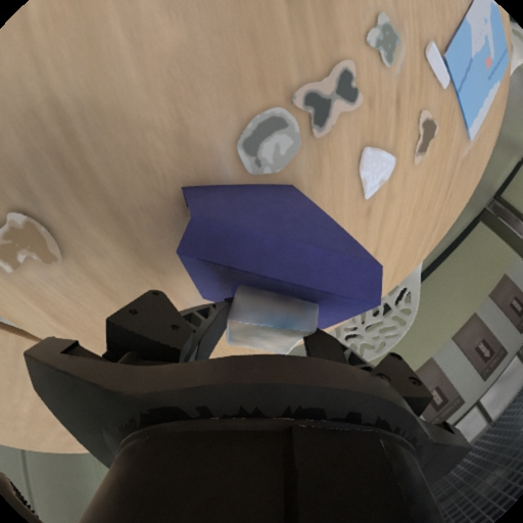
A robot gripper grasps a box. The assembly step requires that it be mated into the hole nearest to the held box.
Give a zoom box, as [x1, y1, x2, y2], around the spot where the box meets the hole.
[160, 230, 360, 430]
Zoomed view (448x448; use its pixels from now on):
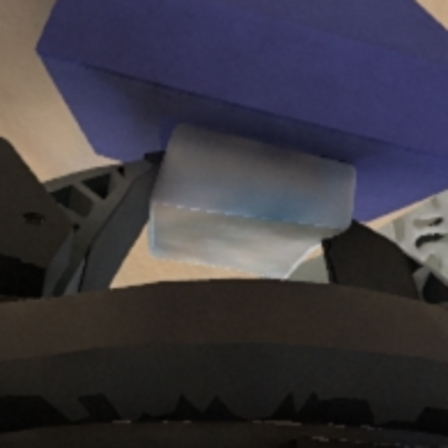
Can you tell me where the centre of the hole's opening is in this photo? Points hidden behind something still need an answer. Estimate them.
(240, 164)
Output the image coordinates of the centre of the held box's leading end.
(247, 187)
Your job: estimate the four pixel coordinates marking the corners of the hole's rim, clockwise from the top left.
(155, 111), (349, 161), (299, 200), (163, 165)
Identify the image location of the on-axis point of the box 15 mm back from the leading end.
(237, 230)
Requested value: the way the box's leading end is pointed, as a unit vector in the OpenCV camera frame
[0.22, -0.77, 0.60]
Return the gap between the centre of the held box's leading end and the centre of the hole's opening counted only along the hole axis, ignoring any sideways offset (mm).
7.2
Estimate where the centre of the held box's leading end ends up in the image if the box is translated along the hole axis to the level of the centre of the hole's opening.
(252, 165)
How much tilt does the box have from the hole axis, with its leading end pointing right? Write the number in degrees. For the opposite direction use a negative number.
-0.6
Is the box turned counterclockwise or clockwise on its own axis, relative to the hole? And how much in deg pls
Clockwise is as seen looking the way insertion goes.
0.5° clockwise
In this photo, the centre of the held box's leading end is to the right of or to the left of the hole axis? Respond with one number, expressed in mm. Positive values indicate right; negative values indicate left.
3.9
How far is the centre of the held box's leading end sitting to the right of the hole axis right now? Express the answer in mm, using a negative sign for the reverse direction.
3.9
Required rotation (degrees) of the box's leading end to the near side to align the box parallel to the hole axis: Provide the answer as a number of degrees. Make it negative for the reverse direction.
13.5
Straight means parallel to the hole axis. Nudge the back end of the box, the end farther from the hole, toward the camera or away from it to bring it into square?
Away from it
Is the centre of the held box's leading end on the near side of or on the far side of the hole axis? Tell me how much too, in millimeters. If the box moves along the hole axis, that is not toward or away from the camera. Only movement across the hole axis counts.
Hard to tell from this view: somewhere between 8.0 mm to the near side and 5.0 mm to the far side. I'd look again from closer, or from another side.
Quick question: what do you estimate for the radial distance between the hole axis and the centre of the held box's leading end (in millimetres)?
4.6
